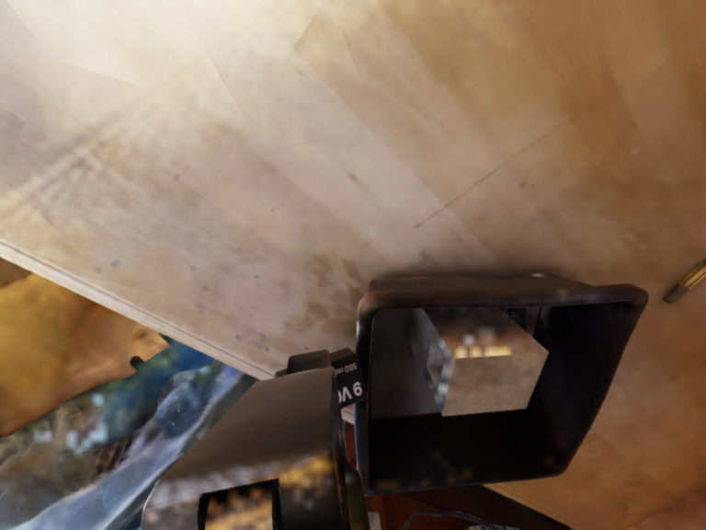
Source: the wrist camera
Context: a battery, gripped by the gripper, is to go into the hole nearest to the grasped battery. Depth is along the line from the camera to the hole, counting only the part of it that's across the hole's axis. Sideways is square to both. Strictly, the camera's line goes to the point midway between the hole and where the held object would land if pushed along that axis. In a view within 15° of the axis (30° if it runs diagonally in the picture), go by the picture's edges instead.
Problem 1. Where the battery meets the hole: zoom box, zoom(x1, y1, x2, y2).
zoom(310, 290, 460, 440)
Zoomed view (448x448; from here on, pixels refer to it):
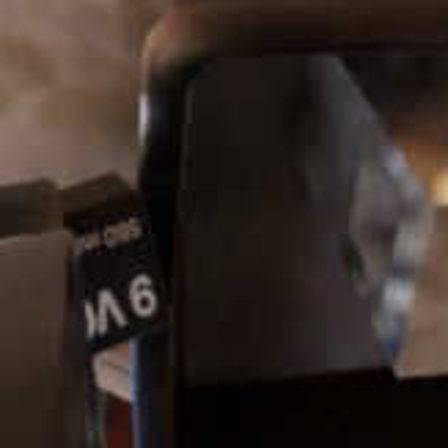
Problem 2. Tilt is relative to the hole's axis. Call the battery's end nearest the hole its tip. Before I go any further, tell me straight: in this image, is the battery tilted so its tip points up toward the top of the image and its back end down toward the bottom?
Yes
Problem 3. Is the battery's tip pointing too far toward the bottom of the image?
No
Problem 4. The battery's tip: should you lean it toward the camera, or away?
toward
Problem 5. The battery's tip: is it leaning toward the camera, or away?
away
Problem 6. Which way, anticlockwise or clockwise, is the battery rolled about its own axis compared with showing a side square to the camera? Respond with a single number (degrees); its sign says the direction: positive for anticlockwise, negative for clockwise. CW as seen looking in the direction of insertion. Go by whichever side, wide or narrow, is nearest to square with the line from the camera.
-24
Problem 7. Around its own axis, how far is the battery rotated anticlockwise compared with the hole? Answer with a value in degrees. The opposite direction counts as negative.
+24
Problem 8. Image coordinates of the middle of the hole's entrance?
(374,214)
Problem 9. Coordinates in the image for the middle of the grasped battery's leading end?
(145,243)
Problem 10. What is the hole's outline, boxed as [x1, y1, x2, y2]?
[348, 130, 404, 301]
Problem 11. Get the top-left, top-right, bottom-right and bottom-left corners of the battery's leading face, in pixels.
(117,167), (144,191), (175,326), (145,289)
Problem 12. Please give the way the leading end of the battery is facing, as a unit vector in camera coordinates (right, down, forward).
[0.93, -0.22, 0.31]
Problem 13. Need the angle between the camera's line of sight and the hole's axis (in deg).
68
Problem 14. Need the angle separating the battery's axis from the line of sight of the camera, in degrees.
77
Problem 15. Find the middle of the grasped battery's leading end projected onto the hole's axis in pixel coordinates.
(145,230)
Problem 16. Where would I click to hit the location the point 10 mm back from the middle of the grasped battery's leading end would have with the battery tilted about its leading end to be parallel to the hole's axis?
(93,246)
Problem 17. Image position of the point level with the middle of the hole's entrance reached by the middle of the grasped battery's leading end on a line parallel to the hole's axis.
(373,226)
